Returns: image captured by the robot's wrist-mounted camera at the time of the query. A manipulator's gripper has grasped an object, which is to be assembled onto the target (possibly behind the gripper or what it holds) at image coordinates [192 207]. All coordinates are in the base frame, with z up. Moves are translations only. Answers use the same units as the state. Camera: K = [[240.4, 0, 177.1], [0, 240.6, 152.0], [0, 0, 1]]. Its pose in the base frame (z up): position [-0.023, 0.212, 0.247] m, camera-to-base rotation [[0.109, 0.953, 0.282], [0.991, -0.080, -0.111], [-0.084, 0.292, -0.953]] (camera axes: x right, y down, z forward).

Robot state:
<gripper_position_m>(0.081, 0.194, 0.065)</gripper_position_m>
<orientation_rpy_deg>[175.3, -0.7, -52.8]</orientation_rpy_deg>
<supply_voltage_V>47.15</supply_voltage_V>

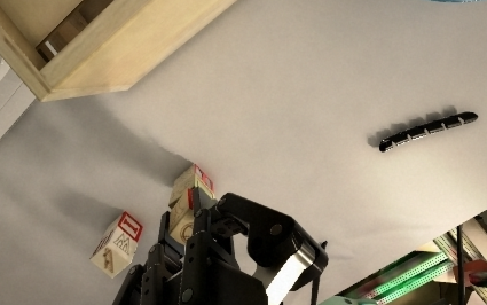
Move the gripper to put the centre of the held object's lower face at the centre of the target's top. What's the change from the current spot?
(0.000, 0.000, -0.002)

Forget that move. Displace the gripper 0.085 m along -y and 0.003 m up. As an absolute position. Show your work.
Now at (0.081, 0.194, 0.065)
Move by (0.000, -0.085, 0.003)
x: 0.081 + 0.000 = 0.081
y: 0.194 - 0.085 = 0.109
z: 0.065 + 0.003 = 0.068
So: (0.081, 0.109, 0.068)

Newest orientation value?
[175.3, -0.7, -52.8]
